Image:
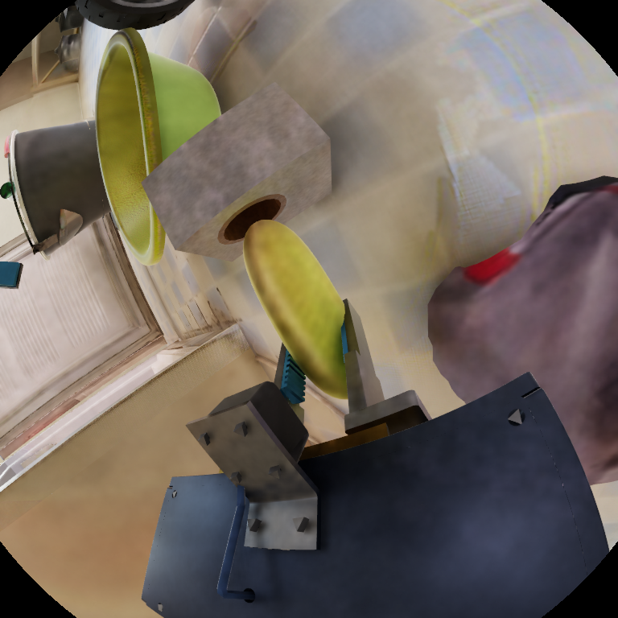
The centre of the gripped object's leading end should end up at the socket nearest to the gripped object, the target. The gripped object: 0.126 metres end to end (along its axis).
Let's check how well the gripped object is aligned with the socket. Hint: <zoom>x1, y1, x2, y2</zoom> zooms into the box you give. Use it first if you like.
<zoom>180, 130, 450, 400</zoom>
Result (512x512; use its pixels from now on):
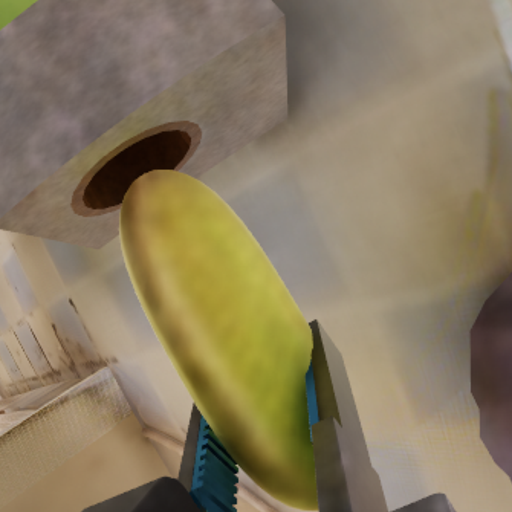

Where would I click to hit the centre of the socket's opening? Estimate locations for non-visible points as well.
[137, 171]

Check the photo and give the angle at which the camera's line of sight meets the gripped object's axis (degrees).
65

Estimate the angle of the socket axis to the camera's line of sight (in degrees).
69

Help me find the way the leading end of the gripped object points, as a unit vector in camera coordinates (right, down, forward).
[-0.49, -0.87, 0.06]

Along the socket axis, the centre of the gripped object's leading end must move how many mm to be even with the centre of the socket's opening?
3.5 mm

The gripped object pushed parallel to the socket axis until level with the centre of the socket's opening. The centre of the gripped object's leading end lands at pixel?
[140, 170]

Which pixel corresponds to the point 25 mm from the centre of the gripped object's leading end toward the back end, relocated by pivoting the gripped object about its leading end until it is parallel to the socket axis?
[184, 236]

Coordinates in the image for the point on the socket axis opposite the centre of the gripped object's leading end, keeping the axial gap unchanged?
[143, 179]

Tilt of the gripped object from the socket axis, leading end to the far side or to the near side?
Far side

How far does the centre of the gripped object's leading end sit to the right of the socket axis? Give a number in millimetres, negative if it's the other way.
1.0

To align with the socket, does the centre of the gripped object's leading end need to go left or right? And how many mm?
1.0 mm left

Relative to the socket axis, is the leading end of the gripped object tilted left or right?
Right

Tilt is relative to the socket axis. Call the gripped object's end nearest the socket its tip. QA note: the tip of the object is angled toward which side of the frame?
Right
